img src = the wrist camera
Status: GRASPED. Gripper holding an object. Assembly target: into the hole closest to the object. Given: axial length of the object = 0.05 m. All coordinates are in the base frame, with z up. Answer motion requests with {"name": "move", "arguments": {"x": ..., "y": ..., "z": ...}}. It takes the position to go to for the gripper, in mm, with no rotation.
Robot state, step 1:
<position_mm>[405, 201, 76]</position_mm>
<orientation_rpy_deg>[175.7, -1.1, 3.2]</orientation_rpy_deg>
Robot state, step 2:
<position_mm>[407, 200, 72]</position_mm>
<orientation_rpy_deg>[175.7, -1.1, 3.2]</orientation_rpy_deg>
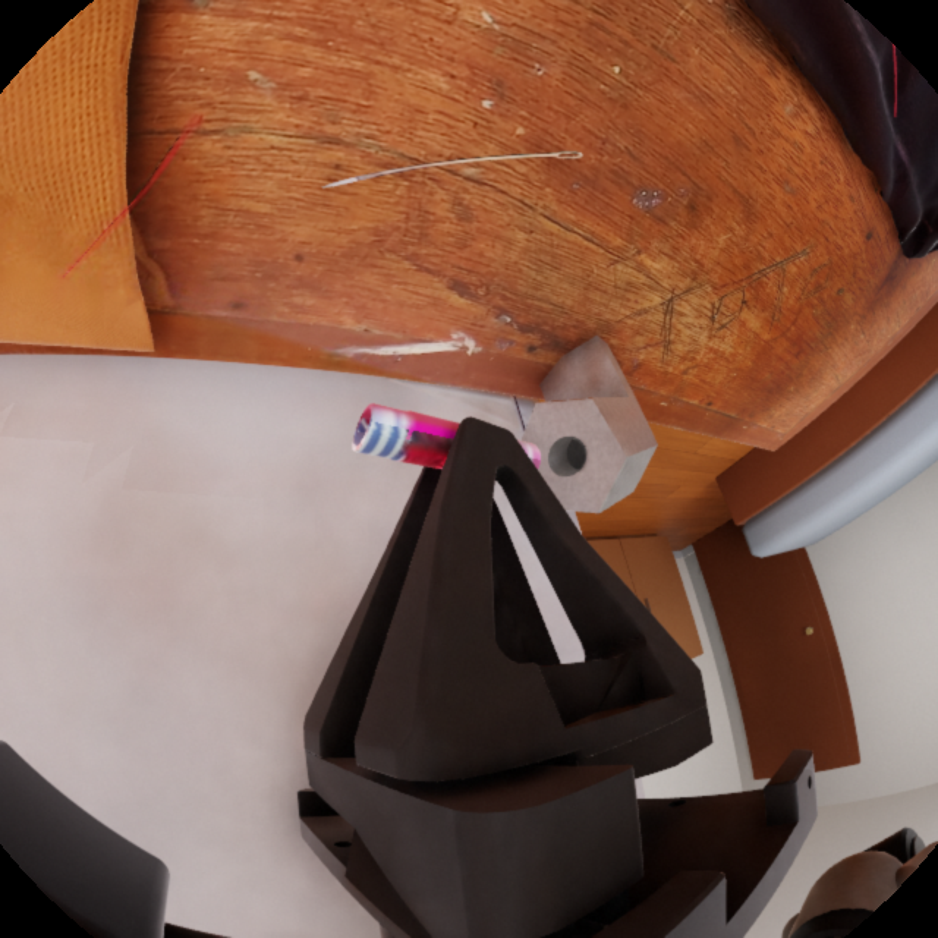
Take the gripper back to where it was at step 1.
{"name": "move", "arguments": {"x": 405, "y": 201, "z": 76}}
